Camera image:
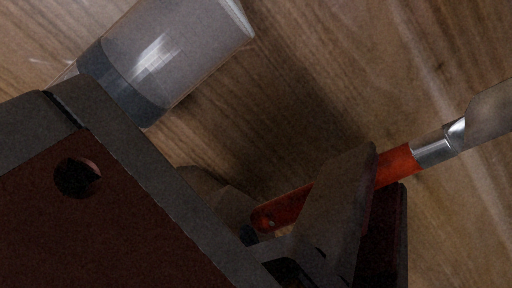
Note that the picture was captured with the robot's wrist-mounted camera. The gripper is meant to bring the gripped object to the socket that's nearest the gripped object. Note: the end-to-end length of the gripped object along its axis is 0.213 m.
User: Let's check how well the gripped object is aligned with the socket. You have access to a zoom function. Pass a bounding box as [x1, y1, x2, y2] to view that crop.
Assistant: [200, 150, 320, 270]
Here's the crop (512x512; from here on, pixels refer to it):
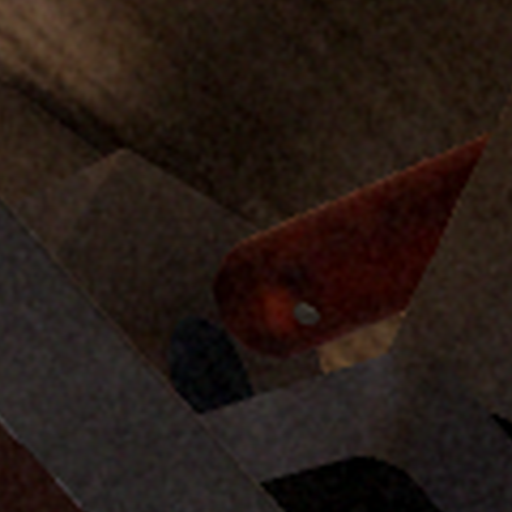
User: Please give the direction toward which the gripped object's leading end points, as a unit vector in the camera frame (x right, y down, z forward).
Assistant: [-0.70, 0.43, 0.57]
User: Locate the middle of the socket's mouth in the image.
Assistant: (212, 380)
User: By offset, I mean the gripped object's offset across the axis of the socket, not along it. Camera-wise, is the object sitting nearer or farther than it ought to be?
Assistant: farther
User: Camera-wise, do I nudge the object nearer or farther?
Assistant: nearer
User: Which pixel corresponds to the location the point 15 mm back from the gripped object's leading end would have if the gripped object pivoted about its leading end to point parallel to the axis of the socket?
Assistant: (337, 270)
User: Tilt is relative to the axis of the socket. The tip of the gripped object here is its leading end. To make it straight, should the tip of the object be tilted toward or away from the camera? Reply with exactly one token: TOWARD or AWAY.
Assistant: TOWARD
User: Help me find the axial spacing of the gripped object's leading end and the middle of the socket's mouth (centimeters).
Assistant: 0.5
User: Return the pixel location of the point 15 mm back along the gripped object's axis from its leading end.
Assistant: (327, 273)
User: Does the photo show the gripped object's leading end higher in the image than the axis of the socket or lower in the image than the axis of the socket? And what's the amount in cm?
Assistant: 0.6 cm higher
